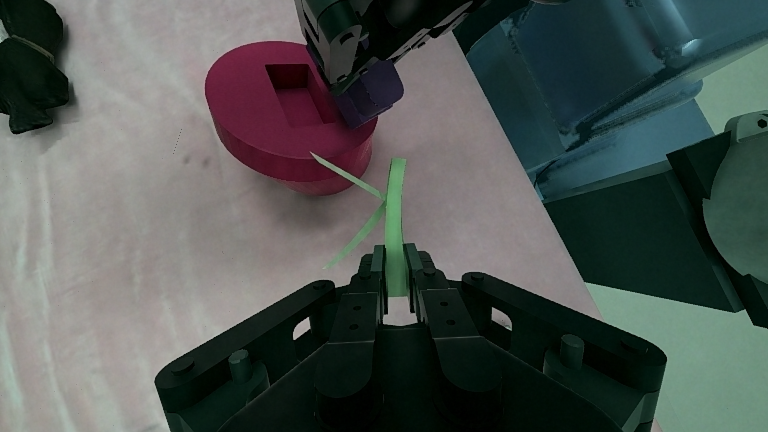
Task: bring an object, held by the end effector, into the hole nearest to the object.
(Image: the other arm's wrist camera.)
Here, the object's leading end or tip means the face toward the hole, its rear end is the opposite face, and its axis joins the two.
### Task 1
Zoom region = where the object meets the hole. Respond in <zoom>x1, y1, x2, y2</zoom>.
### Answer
<zoom>210, 10, 480, 280</zoom>
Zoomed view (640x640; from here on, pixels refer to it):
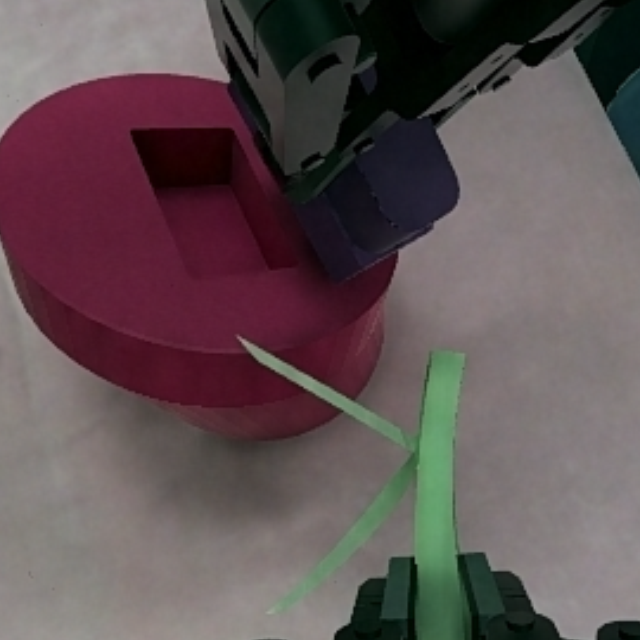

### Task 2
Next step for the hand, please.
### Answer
Tilt the object's rear end 15 deg left and 27 deg farther from the camera, pivoting on its leading end. Roll it 20 deg clockwise, as seen from its rear end. Shift the object 33 mm left. Then push it straight in.
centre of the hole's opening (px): [212, 196]
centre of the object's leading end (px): [322, 172]
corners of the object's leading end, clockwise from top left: [224, 85], [309, 54], [406, 245], [335, 286]
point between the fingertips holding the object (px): [344, 135]
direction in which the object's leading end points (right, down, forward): [-0.51, -0.02, 0.86]
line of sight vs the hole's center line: 50 deg
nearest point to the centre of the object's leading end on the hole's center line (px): [214, 143]
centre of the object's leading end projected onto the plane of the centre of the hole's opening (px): [312, 221]
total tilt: 31 deg
